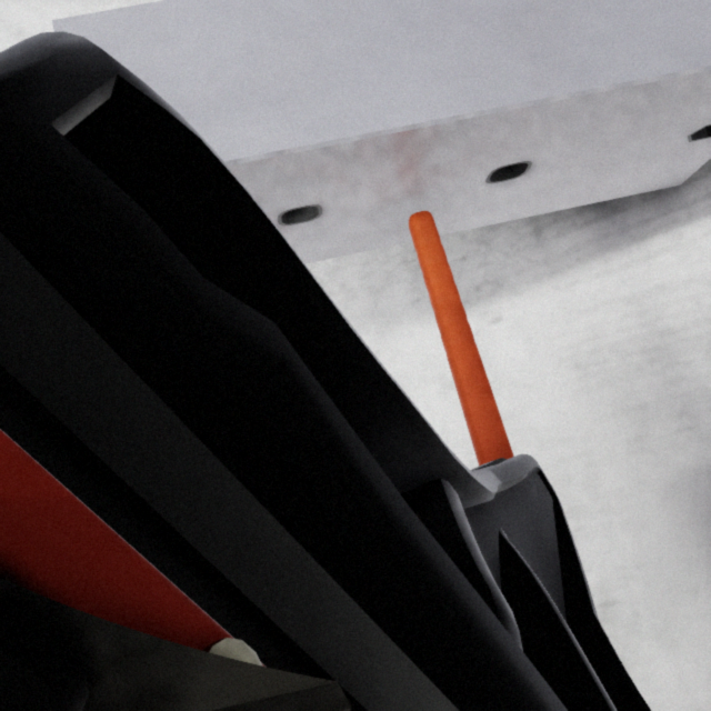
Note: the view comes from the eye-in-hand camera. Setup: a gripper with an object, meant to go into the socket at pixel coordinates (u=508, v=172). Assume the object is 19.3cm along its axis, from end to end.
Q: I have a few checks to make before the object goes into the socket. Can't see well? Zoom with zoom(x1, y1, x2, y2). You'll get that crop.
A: zoom(230, 50, 620, 440)
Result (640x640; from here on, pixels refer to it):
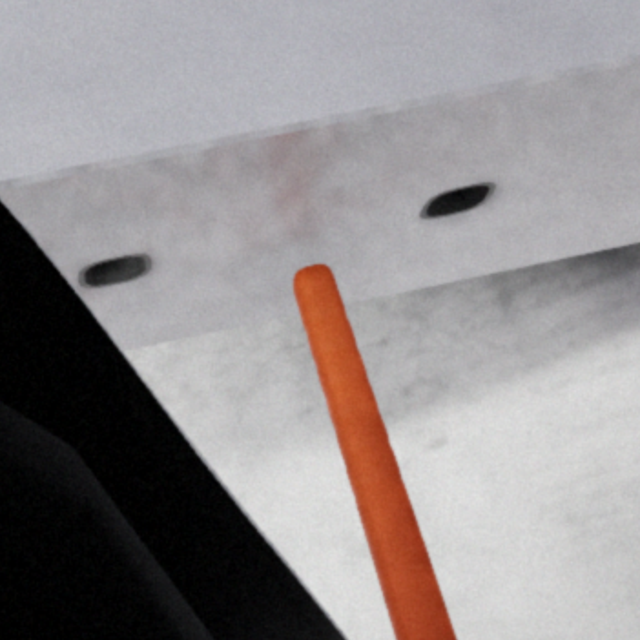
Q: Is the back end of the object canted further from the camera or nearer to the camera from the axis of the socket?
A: nearer
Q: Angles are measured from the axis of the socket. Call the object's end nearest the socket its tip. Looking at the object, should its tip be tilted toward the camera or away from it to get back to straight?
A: toward
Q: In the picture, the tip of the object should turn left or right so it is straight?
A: right
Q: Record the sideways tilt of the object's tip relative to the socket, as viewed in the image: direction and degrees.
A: Left, 3°
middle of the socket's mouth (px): (457, 201)
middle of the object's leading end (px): (309, 271)
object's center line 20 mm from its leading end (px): (359, 427)
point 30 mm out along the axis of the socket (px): (525, 444)
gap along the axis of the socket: 4.4 mm
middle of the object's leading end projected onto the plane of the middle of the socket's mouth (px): (300, 236)
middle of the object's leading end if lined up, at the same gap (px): (467, 236)
